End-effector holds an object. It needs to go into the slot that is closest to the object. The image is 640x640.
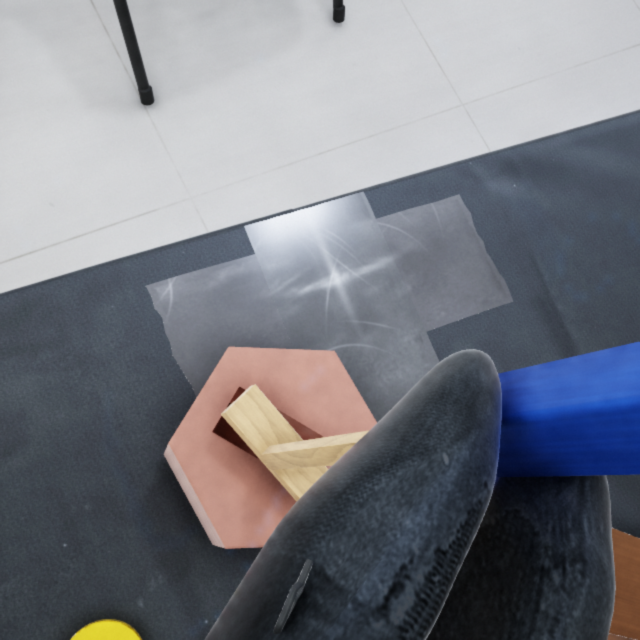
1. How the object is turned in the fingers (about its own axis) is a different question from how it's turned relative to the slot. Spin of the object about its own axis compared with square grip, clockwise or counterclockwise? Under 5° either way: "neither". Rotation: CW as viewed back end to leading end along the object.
Clockwise
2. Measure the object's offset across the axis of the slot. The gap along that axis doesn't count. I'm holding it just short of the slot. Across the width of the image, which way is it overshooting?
To the left.
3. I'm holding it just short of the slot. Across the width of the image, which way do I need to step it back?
To the right.
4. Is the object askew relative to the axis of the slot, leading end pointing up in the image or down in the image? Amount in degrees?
2° up
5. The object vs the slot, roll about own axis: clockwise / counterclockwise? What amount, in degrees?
16° clockwise
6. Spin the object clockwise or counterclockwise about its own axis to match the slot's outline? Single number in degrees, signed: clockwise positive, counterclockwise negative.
-16
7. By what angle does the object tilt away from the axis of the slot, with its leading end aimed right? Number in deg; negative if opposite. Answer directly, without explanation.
-11
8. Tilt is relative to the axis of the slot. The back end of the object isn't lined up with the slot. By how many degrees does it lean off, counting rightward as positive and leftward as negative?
+11°
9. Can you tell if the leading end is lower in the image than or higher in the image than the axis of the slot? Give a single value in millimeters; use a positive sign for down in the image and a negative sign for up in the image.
3
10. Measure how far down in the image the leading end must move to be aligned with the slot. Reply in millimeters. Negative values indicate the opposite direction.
-3
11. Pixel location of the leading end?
(277, 448)
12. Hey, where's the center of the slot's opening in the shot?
(284, 443)
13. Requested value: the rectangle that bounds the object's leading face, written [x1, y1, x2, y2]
[220, 385, 331, 510]
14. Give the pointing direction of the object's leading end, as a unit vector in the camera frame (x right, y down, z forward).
[-0.43, 0.22, 0.88]
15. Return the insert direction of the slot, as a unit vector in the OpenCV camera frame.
[-0.26, 0.28, 0.92]
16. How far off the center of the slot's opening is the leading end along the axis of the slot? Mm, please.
Hard to tell when looking along the axis: about 0 to 22 mm. A look from the side would settle it.
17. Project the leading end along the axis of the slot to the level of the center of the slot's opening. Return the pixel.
(272, 450)
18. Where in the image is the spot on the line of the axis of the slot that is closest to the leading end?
(289, 440)
